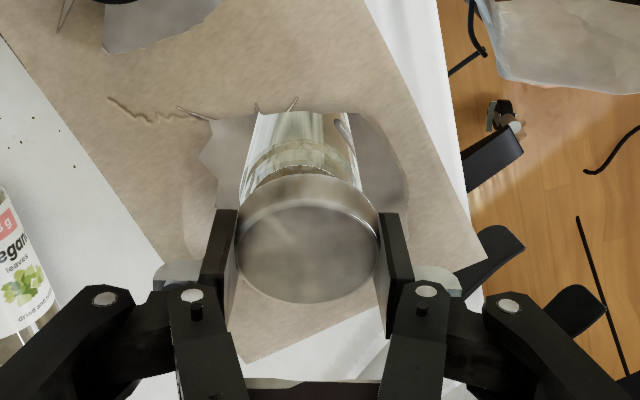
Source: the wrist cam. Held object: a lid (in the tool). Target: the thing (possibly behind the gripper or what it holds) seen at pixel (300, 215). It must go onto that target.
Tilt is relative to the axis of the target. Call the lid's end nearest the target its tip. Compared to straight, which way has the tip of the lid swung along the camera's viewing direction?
Toward the camera
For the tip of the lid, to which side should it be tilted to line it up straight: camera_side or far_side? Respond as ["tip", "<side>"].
["tip", "far_side"]
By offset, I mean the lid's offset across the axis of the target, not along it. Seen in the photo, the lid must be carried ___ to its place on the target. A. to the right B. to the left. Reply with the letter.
B
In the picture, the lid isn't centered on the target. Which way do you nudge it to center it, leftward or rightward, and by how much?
Leftward, 2.2 mm
